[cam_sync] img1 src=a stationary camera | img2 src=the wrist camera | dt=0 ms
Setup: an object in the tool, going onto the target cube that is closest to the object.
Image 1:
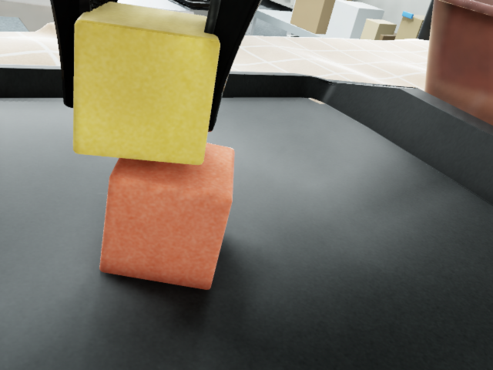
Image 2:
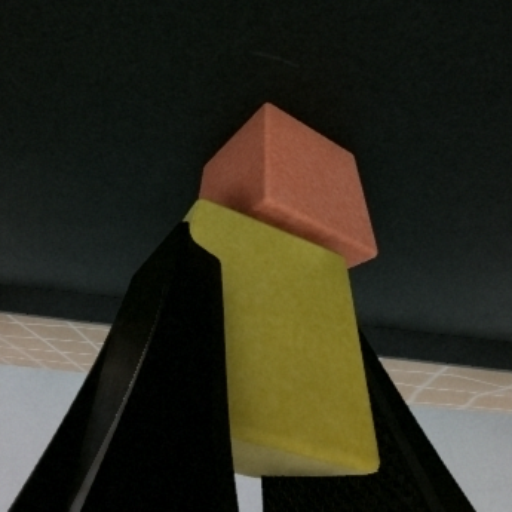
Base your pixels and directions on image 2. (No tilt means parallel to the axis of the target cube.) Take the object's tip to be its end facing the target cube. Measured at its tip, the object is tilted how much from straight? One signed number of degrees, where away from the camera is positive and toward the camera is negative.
+3.2°
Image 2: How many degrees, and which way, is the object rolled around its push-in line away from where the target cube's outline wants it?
7.6° counterclockwise.
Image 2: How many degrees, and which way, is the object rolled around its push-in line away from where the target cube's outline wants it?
7.6° counterclockwise.
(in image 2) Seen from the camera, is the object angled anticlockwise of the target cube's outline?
Yes
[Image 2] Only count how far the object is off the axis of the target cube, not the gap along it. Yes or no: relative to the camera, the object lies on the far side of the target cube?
No
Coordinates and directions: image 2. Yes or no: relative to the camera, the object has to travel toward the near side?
No
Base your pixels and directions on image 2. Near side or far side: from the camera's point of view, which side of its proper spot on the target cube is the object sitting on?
Near side
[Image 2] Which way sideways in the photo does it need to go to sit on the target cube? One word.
right
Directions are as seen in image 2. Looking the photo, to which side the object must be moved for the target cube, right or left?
Right
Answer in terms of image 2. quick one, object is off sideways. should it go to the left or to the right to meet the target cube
to the right
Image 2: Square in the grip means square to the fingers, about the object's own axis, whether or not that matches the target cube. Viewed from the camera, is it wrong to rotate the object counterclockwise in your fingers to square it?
Yes
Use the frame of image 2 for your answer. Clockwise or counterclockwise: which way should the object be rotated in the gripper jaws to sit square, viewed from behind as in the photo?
Clockwise
